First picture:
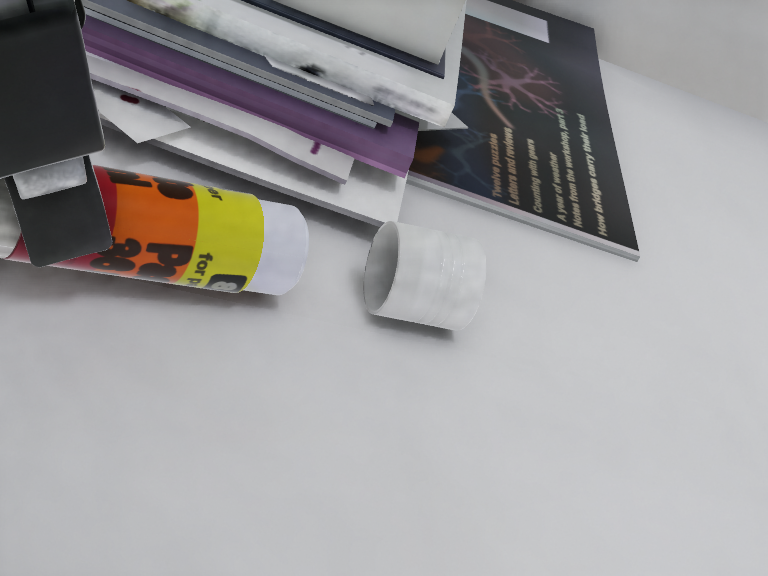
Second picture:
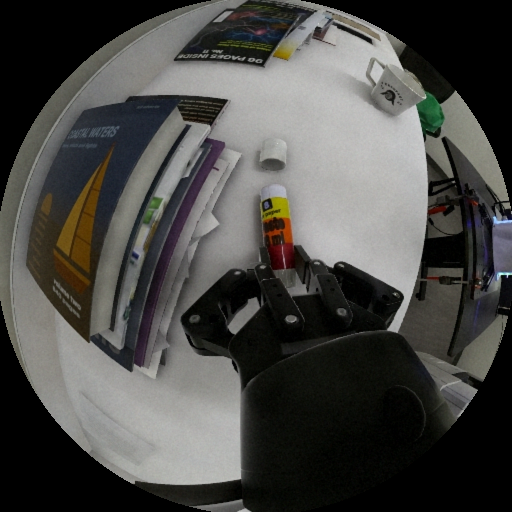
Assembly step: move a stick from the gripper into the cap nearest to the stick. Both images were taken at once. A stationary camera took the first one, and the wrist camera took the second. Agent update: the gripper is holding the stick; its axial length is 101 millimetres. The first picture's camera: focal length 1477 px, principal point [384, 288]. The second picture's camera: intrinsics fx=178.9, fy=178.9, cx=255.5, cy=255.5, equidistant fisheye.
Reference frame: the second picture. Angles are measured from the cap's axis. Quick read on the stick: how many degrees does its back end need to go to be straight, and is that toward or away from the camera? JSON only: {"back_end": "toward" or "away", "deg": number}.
{"back_end": "away", "deg": 3}
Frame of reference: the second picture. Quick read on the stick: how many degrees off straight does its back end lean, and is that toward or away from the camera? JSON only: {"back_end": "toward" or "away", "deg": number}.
{"back_end": "toward", "deg": 3}
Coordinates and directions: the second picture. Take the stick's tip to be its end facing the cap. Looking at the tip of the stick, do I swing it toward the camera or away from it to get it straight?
Toward
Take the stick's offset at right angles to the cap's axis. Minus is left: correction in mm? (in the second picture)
-2 mm
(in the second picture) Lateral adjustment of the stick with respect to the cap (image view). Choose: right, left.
Left
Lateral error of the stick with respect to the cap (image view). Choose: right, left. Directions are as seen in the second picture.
Right
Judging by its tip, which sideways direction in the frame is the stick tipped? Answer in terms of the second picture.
Left
